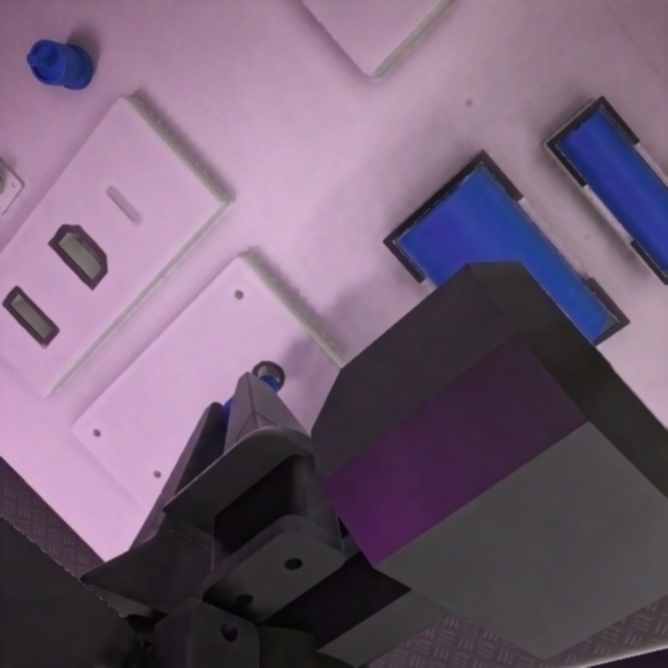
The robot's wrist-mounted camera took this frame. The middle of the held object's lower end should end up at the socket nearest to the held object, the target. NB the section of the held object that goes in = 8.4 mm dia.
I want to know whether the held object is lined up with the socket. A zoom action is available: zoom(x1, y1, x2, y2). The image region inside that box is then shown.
zoom(220, 330, 330, 440)
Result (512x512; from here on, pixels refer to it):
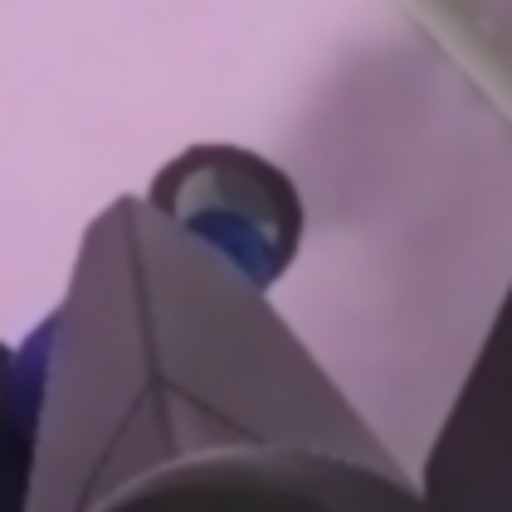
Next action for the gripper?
Move the held object 2.9 mm to the left. Then slide it straight in.
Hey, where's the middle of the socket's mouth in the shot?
[224, 218]
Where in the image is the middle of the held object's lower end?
[223, 258]
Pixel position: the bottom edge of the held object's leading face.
[224, 309]
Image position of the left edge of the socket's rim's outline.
[170, 214]
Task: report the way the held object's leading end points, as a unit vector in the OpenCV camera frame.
[0.21, -0.27, 0.94]
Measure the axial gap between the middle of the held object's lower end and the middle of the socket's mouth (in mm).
8.5
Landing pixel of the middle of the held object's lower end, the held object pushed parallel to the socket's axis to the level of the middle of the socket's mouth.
[259, 217]
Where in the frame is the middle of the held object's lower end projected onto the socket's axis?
[187, 259]
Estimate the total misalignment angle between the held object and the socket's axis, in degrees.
2
